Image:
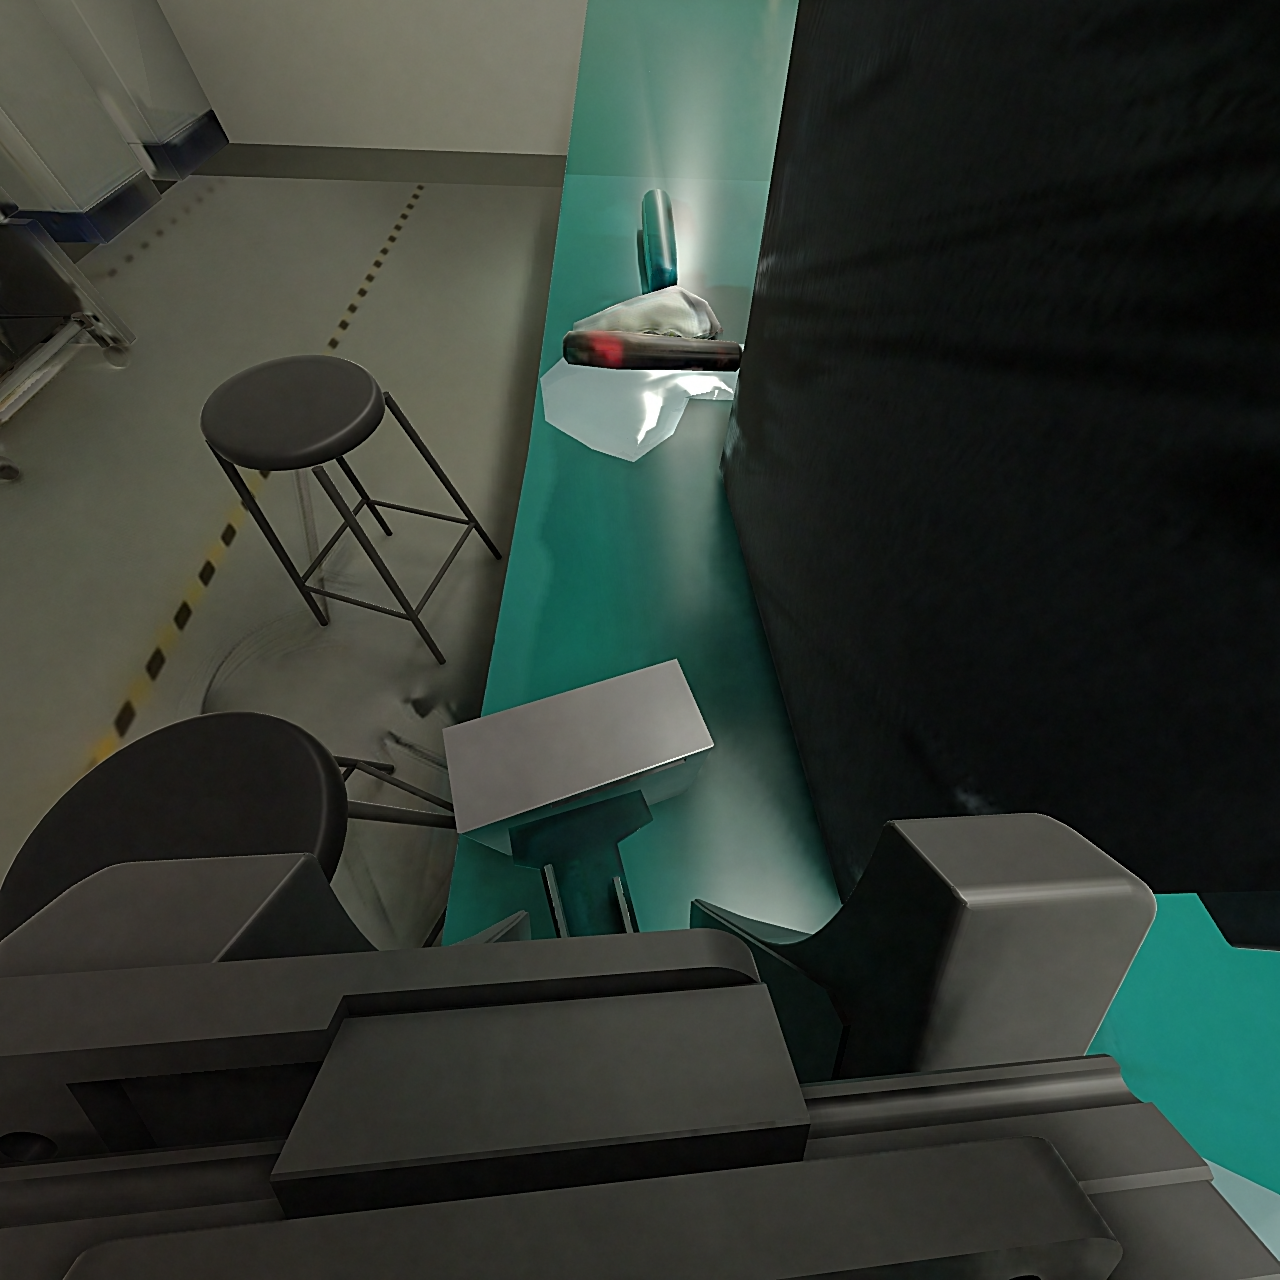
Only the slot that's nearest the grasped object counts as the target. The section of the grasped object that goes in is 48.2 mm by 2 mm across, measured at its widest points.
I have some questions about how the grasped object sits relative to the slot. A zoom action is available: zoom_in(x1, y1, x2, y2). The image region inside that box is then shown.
zoom_in(270, 530, 690, 950)
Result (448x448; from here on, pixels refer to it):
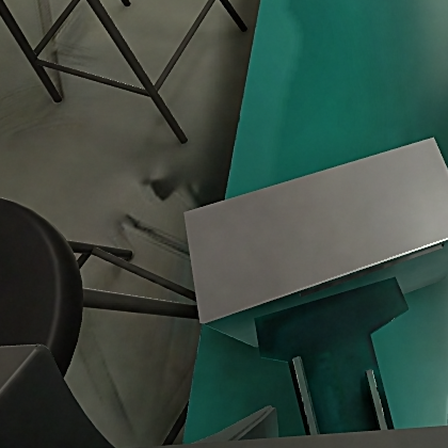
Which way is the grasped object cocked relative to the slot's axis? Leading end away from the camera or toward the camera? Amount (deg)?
Away, 4 degrees
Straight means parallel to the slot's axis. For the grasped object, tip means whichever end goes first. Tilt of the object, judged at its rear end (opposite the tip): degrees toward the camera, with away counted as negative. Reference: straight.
4°
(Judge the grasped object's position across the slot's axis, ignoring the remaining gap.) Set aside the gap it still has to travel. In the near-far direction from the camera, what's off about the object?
It's too near the camera.
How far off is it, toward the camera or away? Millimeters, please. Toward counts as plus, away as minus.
+2.5 mm
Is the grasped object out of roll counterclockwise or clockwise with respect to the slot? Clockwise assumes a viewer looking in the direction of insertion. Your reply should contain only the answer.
Clockwise
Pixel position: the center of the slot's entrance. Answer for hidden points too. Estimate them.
(373, 269)
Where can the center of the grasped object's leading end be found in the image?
(326, 295)
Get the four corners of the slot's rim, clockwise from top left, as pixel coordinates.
(298, 293), (444, 243), (442, 247), (301, 297)
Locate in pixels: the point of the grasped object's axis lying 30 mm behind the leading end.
(351, 393)
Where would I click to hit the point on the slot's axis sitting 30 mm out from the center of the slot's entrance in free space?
(403, 361)
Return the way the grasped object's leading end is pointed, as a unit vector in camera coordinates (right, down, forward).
[-0.32, -0.79, 0.52]
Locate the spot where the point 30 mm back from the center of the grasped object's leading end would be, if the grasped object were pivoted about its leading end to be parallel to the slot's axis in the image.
(353, 393)
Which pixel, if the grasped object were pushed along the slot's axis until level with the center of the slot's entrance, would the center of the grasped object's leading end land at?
(323, 285)
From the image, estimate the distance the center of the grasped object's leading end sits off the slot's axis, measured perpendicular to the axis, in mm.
17.7 mm
